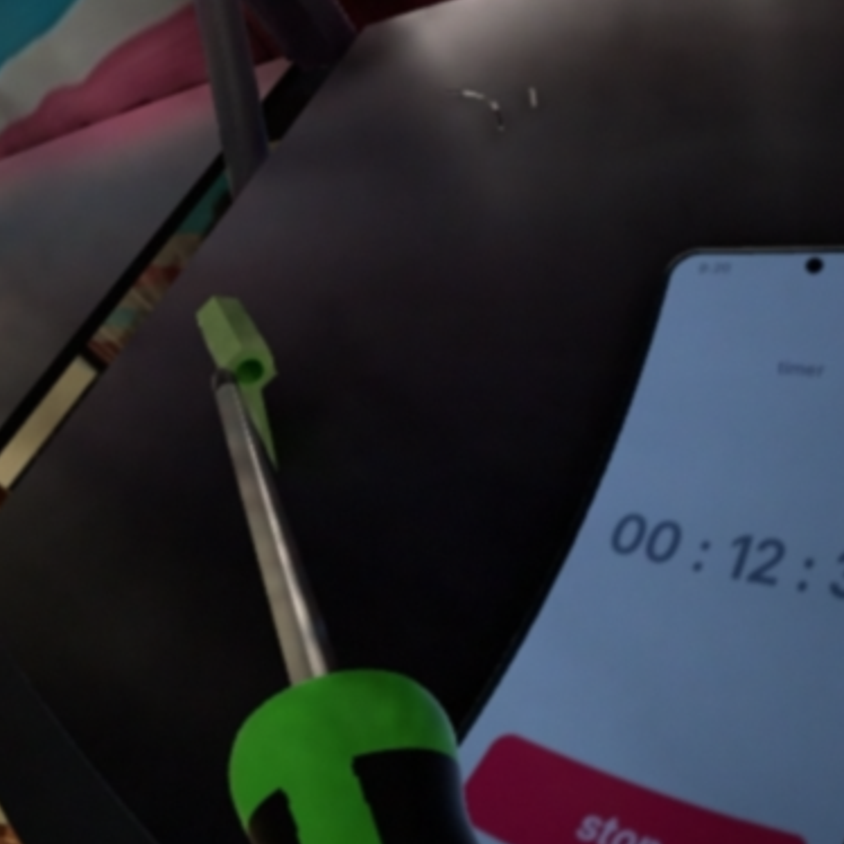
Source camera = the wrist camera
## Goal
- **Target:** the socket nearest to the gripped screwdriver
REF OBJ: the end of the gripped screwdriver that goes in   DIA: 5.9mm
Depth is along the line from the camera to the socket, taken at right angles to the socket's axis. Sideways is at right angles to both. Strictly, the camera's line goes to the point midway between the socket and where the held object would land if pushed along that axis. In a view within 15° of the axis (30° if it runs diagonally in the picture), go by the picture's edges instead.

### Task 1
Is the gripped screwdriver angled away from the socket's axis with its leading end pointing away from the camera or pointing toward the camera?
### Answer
Away
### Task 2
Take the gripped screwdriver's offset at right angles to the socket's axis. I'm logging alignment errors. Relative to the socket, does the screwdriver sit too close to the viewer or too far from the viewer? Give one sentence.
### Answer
It sits too close to the viewer.
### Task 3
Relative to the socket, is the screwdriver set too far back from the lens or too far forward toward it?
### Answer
Too far forward toward the lens, 6 mm.
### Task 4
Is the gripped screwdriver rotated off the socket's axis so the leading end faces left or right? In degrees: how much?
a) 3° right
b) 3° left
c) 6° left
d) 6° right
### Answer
a
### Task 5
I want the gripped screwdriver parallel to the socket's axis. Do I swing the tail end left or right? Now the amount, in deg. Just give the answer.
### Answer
3° right
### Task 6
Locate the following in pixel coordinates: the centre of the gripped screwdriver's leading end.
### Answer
[220, 369]
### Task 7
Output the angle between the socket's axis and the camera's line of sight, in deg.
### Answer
36
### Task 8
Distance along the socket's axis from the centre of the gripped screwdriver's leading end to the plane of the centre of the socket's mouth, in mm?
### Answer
2 mm
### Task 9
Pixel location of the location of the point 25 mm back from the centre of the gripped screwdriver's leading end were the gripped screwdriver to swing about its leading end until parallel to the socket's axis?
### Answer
[249, 428]
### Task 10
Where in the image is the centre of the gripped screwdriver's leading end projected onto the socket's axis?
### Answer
[251, 375]
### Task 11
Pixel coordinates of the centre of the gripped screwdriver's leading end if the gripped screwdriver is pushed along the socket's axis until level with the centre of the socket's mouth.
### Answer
[219, 365]
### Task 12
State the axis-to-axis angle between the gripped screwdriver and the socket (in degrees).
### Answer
13
